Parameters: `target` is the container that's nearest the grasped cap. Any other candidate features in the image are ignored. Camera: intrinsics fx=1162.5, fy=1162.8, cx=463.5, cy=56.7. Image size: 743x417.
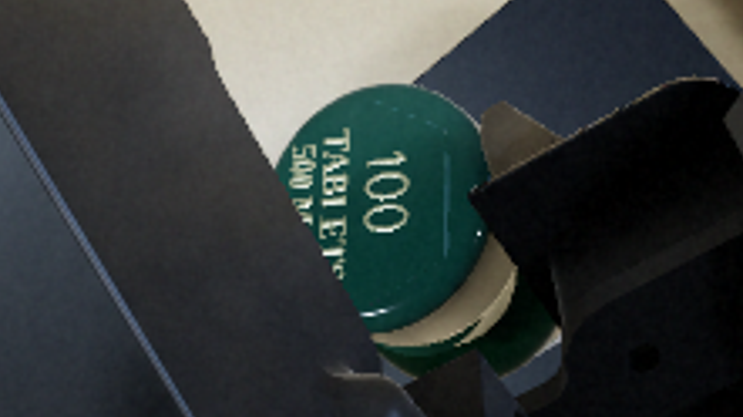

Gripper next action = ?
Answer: Tilt the grasped cap's rear end 15° toward the bottom of the picture and 5° to the near side, pivoting on its leading end. Move the grasped cap 8.5 mm toward the bottom of the picture and 11.7 mm to the far side. Then guide it straight on.

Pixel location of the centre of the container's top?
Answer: [415, 274]

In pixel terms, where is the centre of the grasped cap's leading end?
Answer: [416, 226]

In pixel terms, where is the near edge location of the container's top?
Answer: [492, 263]

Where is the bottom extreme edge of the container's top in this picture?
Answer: [427, 356]

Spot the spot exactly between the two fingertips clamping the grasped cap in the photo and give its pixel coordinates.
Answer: [392, 197]

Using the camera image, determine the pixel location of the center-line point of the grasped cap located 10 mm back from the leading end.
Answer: [391, 212]

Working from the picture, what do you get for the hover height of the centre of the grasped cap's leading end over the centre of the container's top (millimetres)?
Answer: 31.2

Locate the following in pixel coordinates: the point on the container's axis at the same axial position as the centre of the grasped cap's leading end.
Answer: [358, 286]

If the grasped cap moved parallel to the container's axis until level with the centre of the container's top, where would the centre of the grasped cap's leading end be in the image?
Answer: [466, 222]

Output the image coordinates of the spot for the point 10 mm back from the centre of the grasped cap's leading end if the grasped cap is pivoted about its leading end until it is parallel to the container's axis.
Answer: [397, 228]
